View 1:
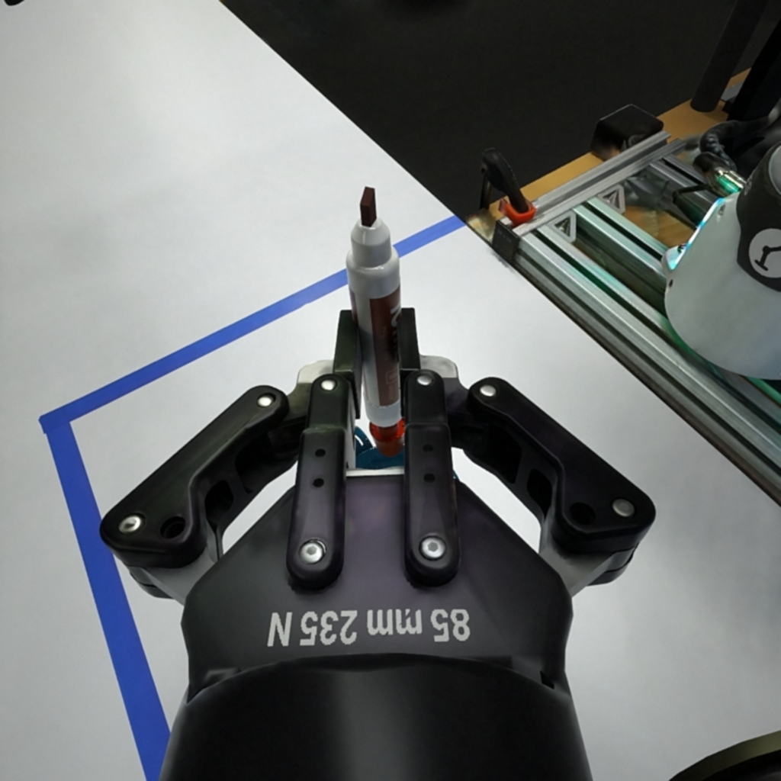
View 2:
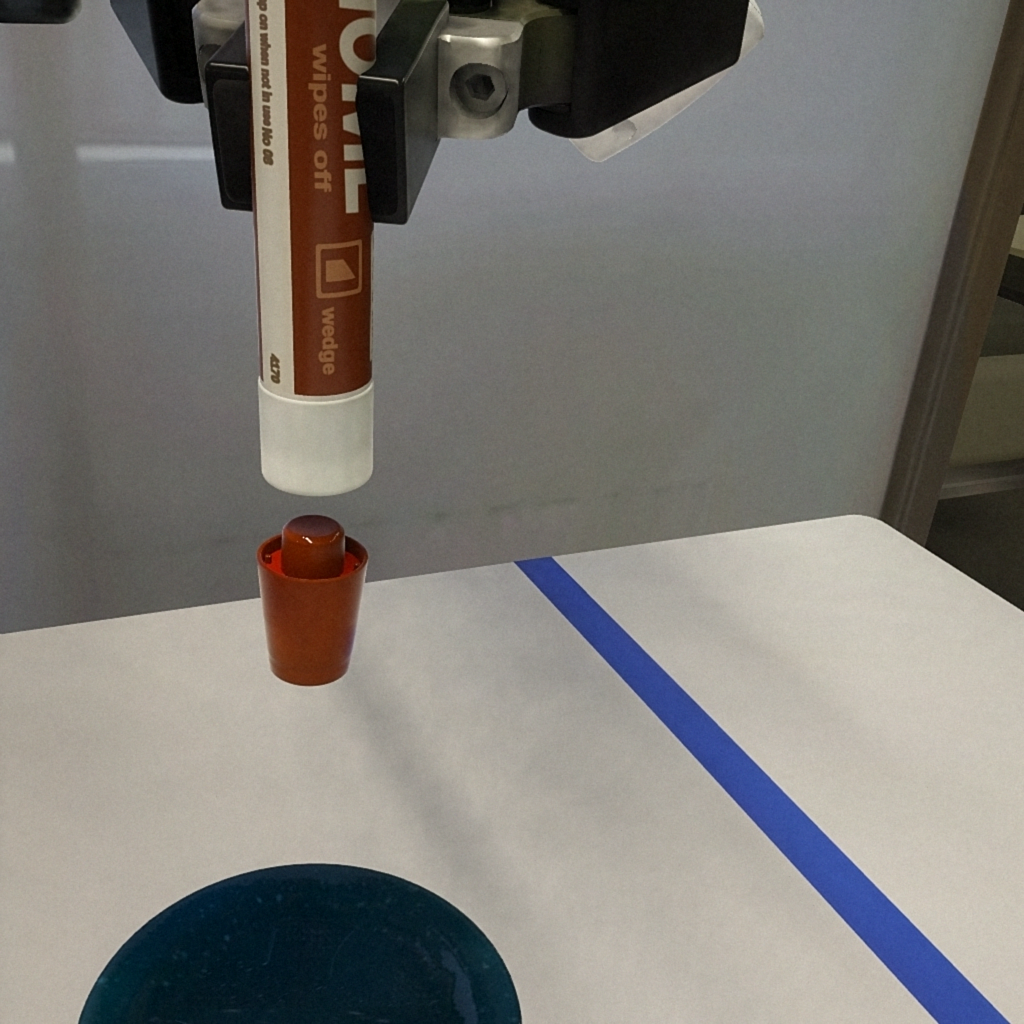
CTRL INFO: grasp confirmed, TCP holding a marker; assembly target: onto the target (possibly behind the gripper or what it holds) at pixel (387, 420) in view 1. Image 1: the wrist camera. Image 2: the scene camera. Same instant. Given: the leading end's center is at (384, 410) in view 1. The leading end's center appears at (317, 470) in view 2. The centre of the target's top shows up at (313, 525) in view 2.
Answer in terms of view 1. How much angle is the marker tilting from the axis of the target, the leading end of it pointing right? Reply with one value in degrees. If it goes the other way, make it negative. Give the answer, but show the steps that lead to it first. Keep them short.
Leading end at (384, 410)
50 mm back along its center line: (379, 340)
If it were straight, that would be at (376, 347)
The difference has a component of 3.5 px right
At about 2.6 px/mm, that's 3.5 / 2.6 = 1.3 mm
Its tail end leans asin(1.3 / 50) = 1° that way, so its leading end points left
=> -1

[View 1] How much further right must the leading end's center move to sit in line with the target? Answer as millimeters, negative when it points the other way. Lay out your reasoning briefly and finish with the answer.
Leading end at (384, 410), target at (387, 420)
Gap along the axis ≈ 10.2 mm
Pushed straight on, it lands at (386, 420)
Its miss has a component of 0.8 px left
Scale that way ≈ 2.05 px/mm
Offset = 0.8 / 2.05 = 0.4 mm
=> +0.4

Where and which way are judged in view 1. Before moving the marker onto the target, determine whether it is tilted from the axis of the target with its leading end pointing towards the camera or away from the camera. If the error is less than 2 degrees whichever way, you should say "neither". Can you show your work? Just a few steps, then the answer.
If it were straight, the marker would be seen about 29° from end-on
It's seen about 33° from end-on
Its tail end leans 33 - 29 = 4° away from the camera, so its leading end points towards the camera
=> towards
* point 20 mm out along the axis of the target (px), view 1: (384, 400)
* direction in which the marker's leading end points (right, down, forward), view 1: [0.04, 0.57, 0.82]
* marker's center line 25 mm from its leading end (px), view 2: (315, 328)
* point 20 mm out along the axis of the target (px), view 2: (316, 415)
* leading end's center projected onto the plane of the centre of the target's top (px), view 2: (316, 525)
